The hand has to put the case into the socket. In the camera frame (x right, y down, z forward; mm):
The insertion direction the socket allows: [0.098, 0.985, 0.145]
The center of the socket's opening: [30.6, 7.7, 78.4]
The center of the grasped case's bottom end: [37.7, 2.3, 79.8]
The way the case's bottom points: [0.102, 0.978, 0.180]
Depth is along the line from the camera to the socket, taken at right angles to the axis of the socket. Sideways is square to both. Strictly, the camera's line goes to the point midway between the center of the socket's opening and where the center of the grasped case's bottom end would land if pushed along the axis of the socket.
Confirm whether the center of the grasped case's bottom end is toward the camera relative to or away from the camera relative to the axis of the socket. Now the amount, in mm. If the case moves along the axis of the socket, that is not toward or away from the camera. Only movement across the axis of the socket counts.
Away, 5.0 mm

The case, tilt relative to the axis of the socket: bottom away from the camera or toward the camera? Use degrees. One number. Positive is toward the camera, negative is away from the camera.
-2

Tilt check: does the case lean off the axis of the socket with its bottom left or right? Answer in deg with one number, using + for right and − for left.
-1

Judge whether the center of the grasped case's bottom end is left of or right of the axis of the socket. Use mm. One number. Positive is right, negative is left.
6.1
